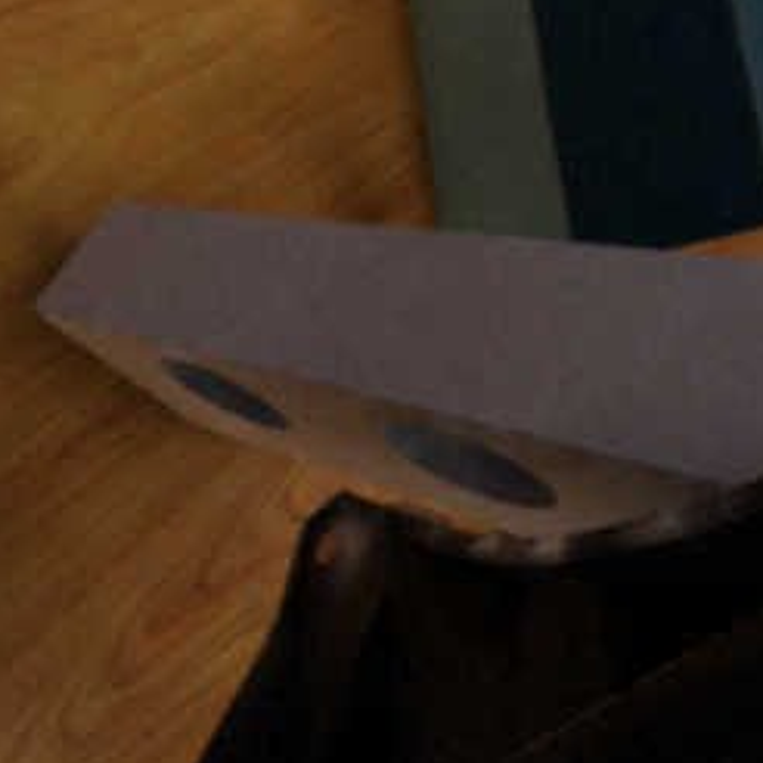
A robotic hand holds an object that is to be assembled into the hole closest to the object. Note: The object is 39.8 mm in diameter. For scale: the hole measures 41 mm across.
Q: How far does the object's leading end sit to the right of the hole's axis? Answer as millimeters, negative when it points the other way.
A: -1
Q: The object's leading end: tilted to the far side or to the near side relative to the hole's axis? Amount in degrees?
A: near side, 4°
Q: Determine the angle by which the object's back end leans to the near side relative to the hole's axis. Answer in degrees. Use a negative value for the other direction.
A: -4
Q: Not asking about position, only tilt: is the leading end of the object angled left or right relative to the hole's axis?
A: right
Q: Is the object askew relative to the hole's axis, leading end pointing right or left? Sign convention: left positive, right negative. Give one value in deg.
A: -8
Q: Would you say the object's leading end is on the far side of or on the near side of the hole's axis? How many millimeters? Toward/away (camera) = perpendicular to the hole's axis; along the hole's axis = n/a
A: Can't tell exactly from this view: probably between 11 mm to the near side and 1 mm to the far side. I'd look again from closer, or from another side.
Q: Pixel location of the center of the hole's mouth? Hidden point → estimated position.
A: (465, 467)
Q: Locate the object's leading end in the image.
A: (445, 516)
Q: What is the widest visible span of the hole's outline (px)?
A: 195 px
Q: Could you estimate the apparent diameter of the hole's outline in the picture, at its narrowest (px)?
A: 46 px
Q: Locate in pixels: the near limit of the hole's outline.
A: (474, 442)
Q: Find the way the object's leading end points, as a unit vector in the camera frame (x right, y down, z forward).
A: [0.52, -0.77, 0.37]
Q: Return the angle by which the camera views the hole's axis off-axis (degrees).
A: 76°
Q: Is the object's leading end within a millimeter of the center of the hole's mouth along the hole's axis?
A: no
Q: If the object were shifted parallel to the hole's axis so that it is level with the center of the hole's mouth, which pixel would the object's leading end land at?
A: (464, 462)
